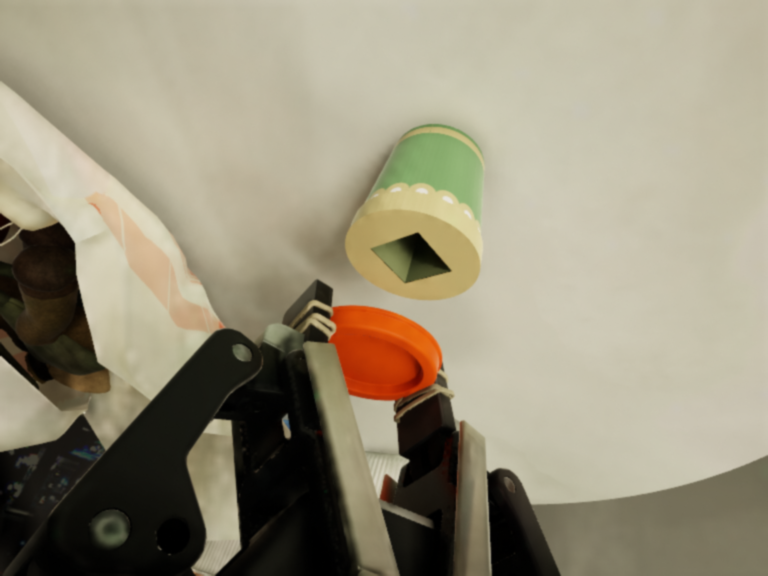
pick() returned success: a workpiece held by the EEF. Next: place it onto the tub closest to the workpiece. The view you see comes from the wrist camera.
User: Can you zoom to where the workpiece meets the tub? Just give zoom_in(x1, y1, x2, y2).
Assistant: zoom_in(260, 130, 550, 420)
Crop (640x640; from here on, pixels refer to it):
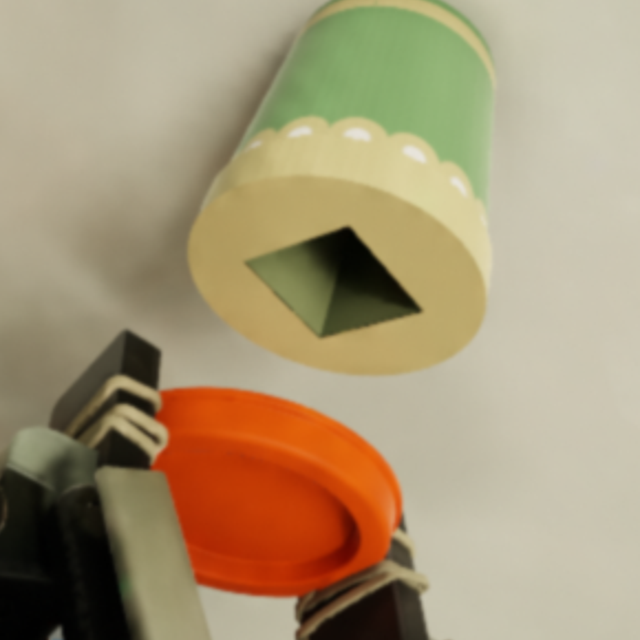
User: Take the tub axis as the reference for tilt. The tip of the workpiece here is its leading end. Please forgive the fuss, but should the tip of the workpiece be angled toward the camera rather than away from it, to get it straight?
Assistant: Yes
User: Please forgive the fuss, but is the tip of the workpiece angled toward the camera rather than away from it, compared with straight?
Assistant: No
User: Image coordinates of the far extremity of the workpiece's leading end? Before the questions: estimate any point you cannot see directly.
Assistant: (225, 557)
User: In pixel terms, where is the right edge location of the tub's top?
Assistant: (480, 329)
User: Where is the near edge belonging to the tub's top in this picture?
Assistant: (365, 183)
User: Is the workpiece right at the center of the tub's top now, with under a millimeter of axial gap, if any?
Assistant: No
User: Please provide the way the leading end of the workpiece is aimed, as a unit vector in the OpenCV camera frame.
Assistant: [0.17, -0.76, 0.63]
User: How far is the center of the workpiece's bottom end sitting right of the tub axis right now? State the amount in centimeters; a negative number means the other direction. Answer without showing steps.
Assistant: -0.5
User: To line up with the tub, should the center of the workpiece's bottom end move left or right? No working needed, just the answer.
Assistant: Right
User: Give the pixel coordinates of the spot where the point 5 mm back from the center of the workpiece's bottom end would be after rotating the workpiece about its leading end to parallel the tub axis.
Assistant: (236, 512)
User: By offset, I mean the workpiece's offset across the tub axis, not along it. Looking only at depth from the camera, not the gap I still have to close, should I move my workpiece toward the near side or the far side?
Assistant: Toward the near side.
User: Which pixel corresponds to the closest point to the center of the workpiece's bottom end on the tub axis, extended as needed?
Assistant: (299, 407)
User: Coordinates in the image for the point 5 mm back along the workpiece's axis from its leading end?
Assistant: (238, 511)
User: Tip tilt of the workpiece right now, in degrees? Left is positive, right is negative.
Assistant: +3.6°
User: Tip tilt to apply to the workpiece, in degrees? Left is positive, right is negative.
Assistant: -3.6°
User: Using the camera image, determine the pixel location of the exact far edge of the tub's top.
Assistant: (307, 366)
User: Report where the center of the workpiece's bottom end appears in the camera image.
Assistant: (244, 485)
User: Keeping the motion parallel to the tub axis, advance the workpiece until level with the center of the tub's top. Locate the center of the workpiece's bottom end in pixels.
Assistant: (277, 374)
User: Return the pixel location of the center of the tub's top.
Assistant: (333, 286)
